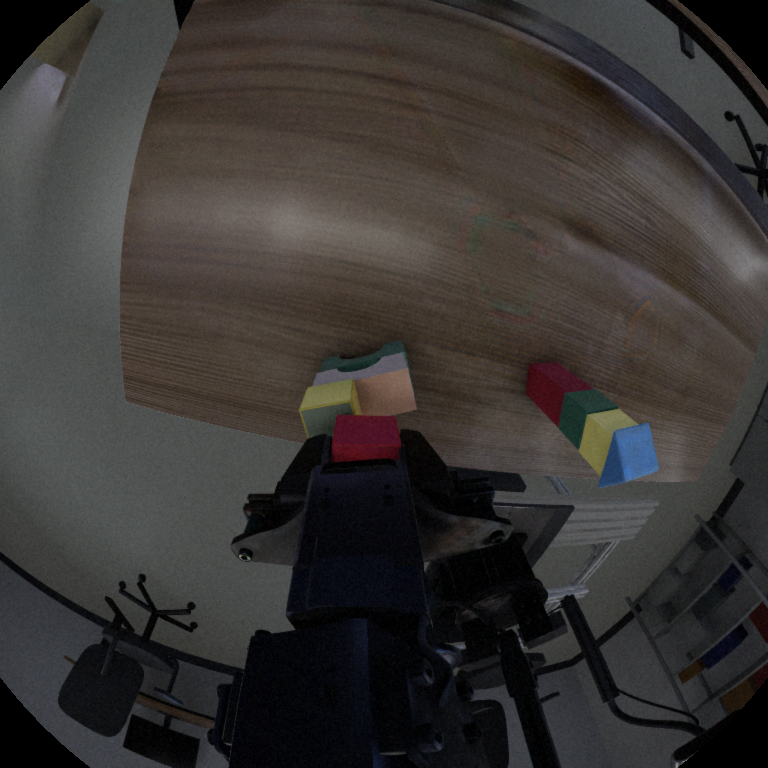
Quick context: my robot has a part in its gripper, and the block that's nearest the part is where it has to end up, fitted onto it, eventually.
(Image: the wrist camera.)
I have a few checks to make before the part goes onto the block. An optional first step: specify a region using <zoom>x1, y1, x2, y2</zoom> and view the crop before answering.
<zoom>250, 300, 490, 540</zoom>
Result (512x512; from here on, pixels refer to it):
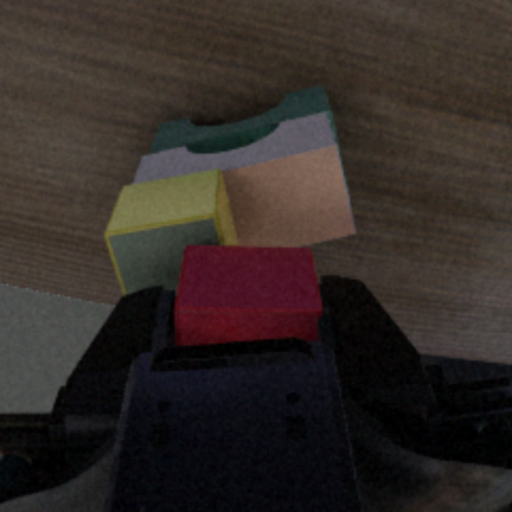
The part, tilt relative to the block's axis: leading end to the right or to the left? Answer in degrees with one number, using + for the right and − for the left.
+0.3
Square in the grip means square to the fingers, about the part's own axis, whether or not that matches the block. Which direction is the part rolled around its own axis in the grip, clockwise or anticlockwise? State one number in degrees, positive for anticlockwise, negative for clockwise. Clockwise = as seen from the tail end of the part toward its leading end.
-6.4
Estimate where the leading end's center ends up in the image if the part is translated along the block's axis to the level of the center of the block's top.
(246, 285)
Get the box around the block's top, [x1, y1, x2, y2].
[102, 213, 242, 331]
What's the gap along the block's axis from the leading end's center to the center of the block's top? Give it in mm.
5 mm
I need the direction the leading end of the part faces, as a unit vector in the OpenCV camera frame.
[-0.05, -0.36, 0.93]
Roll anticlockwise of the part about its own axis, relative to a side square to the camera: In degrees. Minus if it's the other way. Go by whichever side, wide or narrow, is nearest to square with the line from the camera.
-1.5
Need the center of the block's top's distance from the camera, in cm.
18.1 cm
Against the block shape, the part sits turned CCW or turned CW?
CW
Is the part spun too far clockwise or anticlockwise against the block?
clockwise
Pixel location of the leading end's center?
(247, 295)
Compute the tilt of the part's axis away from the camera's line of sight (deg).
30.6
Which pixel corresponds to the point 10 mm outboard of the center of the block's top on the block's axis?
(169, 296)
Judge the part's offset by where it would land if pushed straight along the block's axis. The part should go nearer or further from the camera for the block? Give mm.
Nearer, 1 mm.
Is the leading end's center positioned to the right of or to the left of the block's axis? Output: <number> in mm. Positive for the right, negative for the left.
+19
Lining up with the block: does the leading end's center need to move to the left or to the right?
Left
